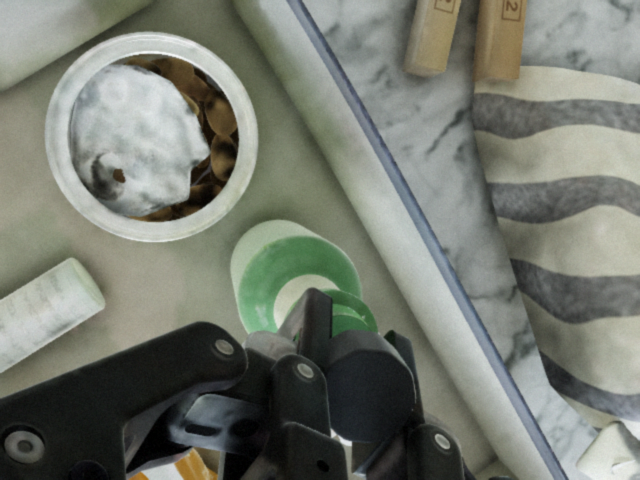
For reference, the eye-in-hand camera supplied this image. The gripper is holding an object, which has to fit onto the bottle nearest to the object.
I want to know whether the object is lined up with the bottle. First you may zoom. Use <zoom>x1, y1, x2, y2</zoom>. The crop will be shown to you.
<zoom>240, 280, 420, 460</zoom>
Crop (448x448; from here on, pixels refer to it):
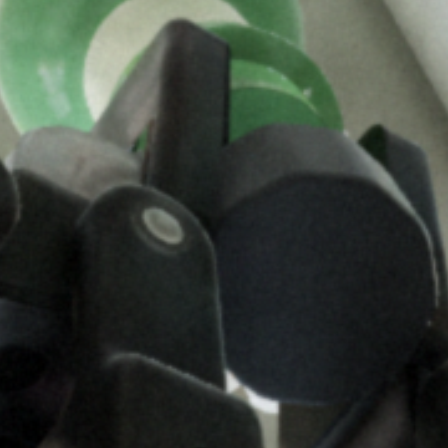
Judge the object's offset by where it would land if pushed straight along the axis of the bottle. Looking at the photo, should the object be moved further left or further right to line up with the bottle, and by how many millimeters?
Further left, 1.0 mm
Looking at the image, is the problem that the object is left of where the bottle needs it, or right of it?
It's right of it.
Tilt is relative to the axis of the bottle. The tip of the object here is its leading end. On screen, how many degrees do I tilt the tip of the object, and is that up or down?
5°, down
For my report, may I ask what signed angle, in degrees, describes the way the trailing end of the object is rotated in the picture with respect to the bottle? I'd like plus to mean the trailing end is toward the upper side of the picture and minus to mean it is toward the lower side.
-5°
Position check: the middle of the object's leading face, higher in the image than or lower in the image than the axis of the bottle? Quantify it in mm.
Lower, 1.4 mm
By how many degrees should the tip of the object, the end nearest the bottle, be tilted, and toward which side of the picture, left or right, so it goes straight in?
3° to the left
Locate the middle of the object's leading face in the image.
[288, 232]
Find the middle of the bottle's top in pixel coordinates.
[250, 180]
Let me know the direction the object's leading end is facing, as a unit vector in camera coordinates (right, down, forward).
[-0.11, -0.18, 0.98]
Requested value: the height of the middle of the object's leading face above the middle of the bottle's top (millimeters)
14.6 mm
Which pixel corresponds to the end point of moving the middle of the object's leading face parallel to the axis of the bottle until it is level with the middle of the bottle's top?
[260, 193]
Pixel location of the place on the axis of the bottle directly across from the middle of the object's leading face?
[278, 218]
